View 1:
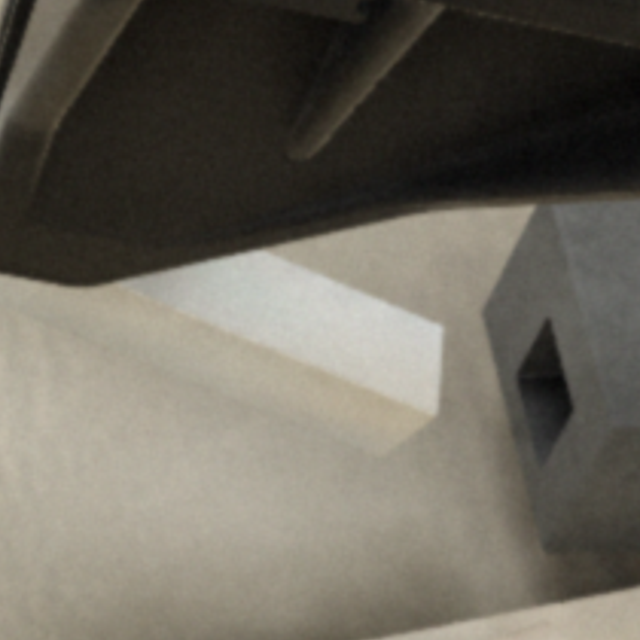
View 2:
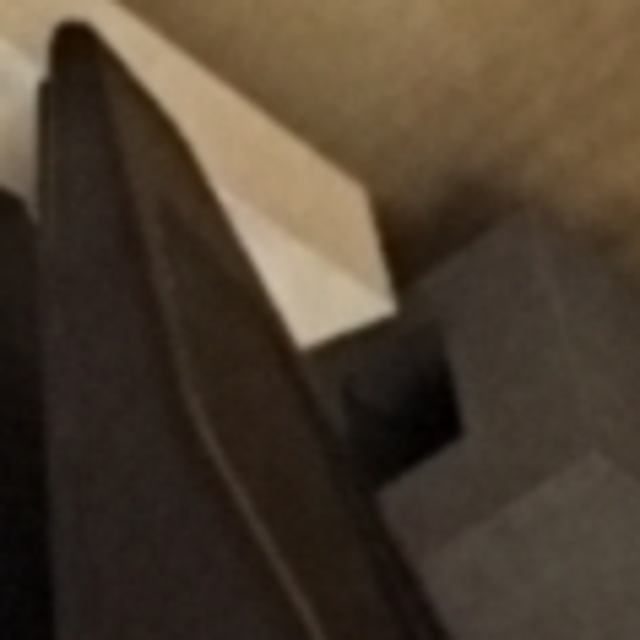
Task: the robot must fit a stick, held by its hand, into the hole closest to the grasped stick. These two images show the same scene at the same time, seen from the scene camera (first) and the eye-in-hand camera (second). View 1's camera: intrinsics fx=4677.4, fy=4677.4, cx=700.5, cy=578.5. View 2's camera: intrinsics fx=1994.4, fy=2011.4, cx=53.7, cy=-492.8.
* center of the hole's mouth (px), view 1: (544, 392)
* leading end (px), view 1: (413, 393)
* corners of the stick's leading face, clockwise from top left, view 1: (386, 371), (445, 325), (440, 415), (381, 461)
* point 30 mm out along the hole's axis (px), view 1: (234, 399)
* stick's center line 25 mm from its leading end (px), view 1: (182, 298)
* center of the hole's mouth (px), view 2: (399, 407)
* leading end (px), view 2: (323, 271)
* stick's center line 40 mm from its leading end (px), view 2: (47, 88)
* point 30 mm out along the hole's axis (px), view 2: (114, 224)
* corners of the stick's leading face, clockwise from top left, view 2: (251, 232), (364, 185), (399, 313), (280, 359)
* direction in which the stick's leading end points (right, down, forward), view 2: [0.52, 0.54, 0.67]
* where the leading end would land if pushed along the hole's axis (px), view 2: (419, 335)
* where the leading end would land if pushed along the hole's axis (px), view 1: (522, 391)
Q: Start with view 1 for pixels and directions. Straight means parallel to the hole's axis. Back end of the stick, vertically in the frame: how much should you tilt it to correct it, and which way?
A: 21.0°, down
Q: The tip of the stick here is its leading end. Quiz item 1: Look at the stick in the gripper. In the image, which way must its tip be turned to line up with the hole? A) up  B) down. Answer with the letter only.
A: A
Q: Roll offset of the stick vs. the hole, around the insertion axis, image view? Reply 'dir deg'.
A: cw 4.7
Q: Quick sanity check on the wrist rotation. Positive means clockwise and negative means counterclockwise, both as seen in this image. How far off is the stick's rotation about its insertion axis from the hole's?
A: 4.7°
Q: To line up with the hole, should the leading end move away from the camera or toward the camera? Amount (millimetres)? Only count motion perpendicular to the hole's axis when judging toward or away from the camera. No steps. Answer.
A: toward, 5.5 mm
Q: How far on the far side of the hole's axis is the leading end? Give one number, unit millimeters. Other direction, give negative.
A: 5.5
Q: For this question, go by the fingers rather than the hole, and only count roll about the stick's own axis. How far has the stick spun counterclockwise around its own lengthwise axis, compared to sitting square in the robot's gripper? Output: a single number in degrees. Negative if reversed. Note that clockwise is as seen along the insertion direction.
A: -1.4
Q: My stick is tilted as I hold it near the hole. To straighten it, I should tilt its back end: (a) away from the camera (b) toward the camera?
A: a
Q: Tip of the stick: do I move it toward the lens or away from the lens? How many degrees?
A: Toward the lens, 8.3°
